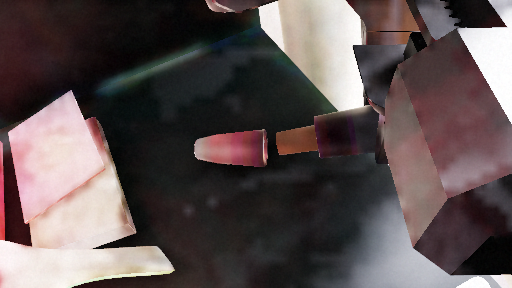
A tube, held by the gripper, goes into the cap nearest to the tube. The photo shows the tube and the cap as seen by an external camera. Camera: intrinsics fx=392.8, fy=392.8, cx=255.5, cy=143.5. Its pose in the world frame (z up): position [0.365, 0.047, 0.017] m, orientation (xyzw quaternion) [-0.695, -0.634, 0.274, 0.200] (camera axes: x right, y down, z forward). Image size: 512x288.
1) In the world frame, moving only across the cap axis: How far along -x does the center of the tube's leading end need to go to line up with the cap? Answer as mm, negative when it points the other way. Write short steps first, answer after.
Move down in the image ≈ 2.1 mm, along [0.78, -0.11, -0.62]
Move farther from the camera ≈ 1.6 mm, along [-0.62, 0.09, -0.78]
x: 2.1 × 0.78 + 1.6 × -0.62 = 0.6 mm
=> -0.6

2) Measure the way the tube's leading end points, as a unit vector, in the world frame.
[-0.03, -0.99, -0.11]

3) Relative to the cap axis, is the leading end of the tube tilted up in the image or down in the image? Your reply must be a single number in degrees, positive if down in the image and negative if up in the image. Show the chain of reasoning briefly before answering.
Leading end at [277, 143]
30 mm back along its center line: [339, 133]
If it were straight, that would be at [340, 143]
The difference has a component of 9.4 px up in the image
At about 2.09 px/mm, that's 9.4 / 2.09 = 4.5 mm
Its rear end leans asin(4.5 / 30) = 9° that way, so its leading end points down in the image
=> 9

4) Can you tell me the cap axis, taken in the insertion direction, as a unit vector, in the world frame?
[-0.14, -0.99, 0.00]

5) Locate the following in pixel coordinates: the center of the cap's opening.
[265, 148]

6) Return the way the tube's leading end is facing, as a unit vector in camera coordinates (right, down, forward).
[-0.97, 0.16, 0.17]

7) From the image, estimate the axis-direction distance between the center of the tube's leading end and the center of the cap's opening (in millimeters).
6.2 mm

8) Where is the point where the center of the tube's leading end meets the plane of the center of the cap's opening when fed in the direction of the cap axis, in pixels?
[265, 143]
